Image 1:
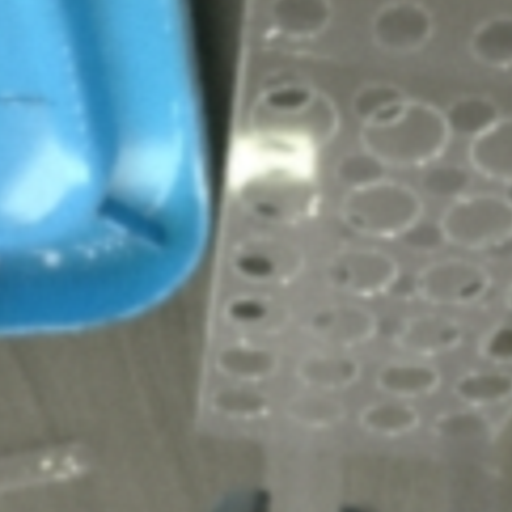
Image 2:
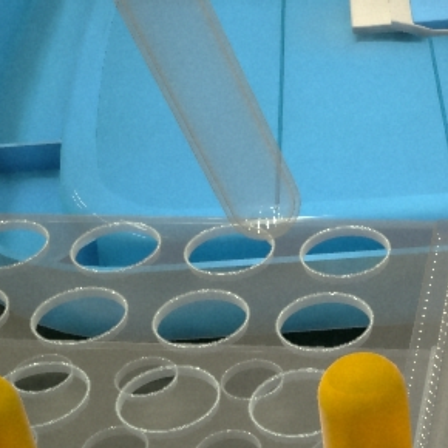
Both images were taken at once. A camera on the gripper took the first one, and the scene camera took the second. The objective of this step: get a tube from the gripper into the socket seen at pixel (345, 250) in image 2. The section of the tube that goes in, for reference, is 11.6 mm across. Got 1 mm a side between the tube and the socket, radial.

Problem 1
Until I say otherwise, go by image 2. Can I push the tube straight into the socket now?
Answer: No. Tilt the tube's back end 16° to the right, pivoting on its leading end. Shift the tube 0.0102 m to the right and 0.0015 m further from the camera. Then guide it straight in.
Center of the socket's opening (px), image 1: (294, 121)
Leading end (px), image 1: (308, 190)
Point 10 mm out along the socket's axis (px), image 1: (291, 166)
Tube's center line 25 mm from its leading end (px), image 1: (305, 330)
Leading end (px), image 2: (277, 231)
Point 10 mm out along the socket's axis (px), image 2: (339, 196)
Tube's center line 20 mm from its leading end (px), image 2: (224, 125)
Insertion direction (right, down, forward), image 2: [0.04, 0.79, 0.61]
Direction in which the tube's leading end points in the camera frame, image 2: [0.31, 0.74, 0.60]
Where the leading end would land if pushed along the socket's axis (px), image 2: (281, 263)
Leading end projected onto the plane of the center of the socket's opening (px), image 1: (309, 164)
